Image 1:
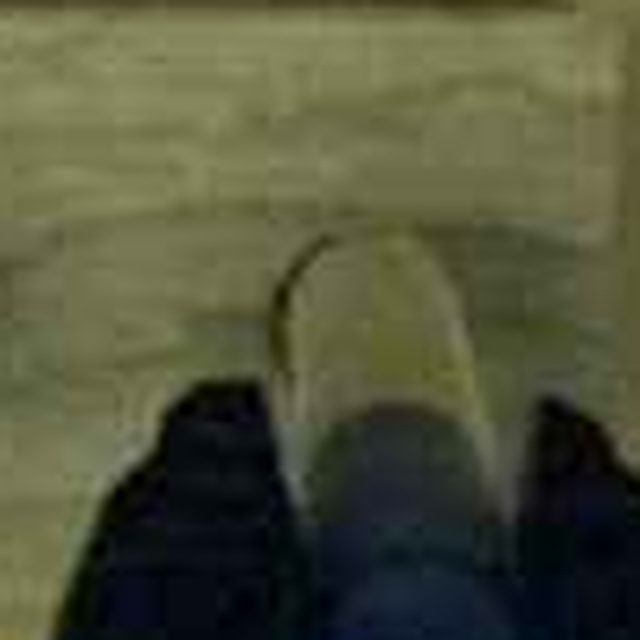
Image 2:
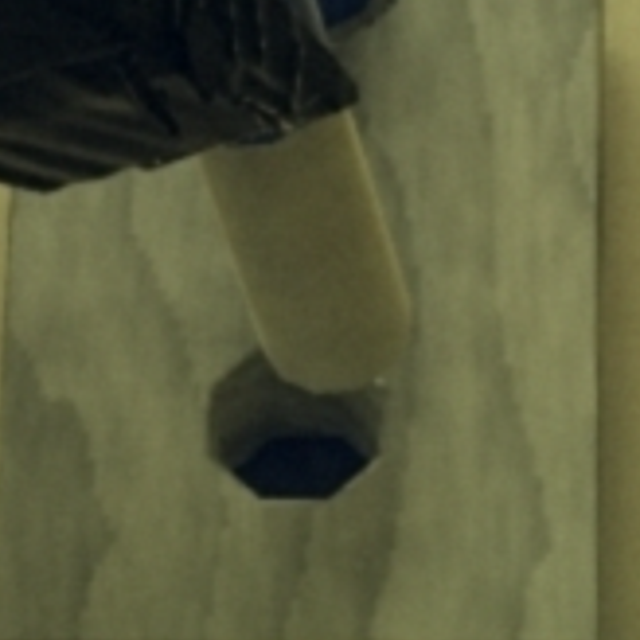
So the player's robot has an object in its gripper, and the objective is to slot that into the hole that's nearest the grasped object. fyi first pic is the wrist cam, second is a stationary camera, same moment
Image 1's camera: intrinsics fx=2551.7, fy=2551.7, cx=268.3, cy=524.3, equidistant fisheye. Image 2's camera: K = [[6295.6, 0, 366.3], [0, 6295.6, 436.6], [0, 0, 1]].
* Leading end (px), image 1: (371, 309)
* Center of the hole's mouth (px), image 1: (359, 325)
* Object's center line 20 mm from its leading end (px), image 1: (390, 439)
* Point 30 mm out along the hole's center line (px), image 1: (403, 443)
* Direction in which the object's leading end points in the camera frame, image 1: [-0.01, -0.38, 0.92]
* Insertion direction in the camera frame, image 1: [-0.03, -0.26, 0.96]
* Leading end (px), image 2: (337, 330)
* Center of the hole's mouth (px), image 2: (296, 420)
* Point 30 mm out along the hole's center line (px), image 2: (270, 161)
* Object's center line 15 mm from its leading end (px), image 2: (292, 194)
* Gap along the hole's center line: 11 mm
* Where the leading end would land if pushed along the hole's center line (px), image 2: (345, 418)
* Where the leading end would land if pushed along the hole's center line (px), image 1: (358, 277)
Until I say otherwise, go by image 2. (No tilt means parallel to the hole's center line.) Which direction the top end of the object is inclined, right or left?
It is inclined to the left.
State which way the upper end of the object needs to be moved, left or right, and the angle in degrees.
Right, 7 degrees
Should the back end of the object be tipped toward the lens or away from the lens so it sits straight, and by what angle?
Toward the lens, 2°
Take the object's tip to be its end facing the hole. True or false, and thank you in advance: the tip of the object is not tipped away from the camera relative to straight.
True
